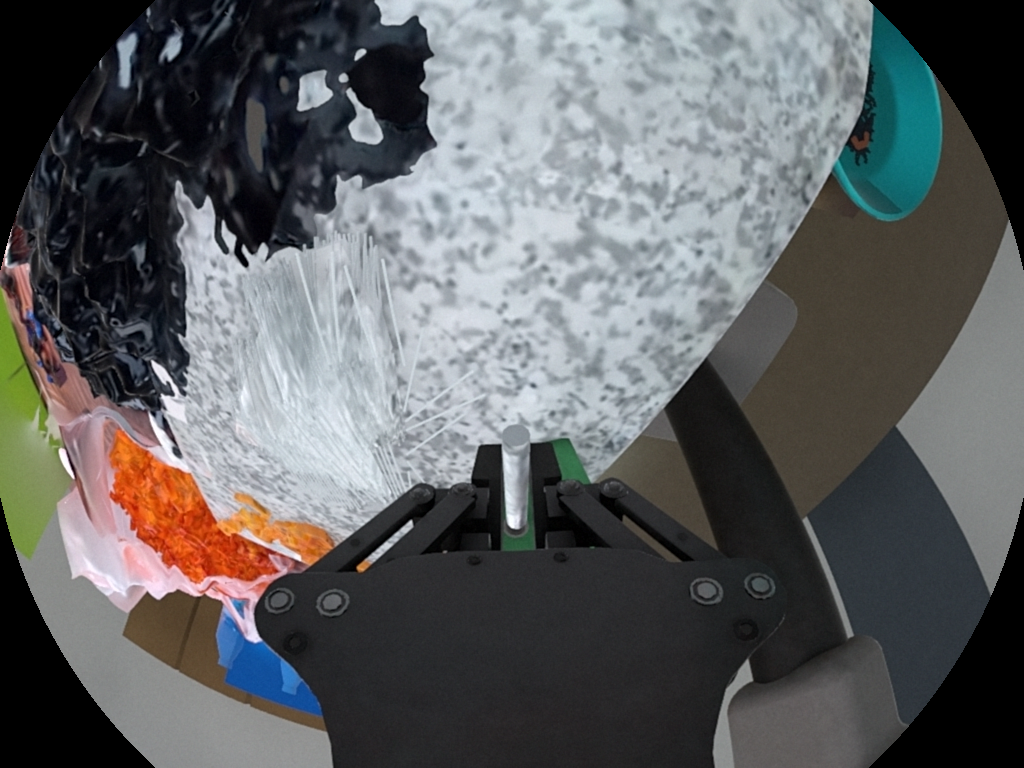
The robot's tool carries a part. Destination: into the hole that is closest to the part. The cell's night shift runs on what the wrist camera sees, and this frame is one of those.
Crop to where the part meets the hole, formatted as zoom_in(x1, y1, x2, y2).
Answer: zoom_in(470, 460, 580, 570)
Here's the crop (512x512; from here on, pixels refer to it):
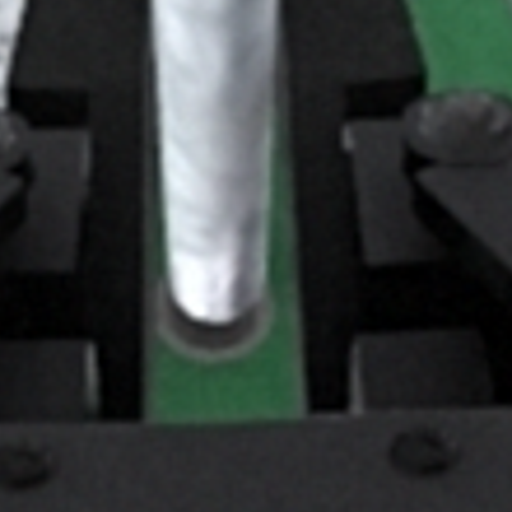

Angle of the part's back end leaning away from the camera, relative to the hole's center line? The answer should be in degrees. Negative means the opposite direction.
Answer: -5

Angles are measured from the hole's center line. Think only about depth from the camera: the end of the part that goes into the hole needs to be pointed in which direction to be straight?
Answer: Toward the camera
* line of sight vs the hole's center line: 29°

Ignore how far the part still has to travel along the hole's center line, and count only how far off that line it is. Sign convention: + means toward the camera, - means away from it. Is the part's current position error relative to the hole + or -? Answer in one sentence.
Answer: The error is +.
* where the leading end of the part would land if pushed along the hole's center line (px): (218, 328)
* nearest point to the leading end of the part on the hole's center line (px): (212, 258)
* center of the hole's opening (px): (213, 308)
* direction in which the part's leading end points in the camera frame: [0.01, 0.73, 0.68]
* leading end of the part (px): (217, 279)
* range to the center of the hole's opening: 15.6 cm
